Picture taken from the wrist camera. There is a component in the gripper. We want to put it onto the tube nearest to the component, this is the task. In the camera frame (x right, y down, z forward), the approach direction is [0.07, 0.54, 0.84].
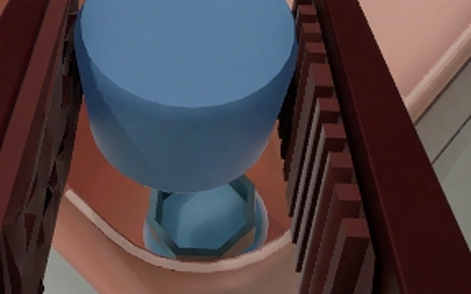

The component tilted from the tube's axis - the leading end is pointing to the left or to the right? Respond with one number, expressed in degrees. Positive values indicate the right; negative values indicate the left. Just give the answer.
-9
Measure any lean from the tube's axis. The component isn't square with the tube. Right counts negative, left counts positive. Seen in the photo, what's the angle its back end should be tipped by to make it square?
9°
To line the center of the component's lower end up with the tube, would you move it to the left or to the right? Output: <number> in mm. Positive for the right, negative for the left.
1
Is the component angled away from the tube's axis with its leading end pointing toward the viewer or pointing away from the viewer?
Toward
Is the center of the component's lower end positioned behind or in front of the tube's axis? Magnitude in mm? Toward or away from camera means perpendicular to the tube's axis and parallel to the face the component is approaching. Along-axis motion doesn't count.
0 mm
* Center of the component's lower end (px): [181, 119]
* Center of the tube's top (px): [201, 203]
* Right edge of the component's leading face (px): [266, 110]
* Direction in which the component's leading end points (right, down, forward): [-0.06, 0.64, 0.77]
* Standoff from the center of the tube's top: 33 mm
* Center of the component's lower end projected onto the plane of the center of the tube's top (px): [198, 206]
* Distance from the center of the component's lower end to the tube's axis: 1 mm
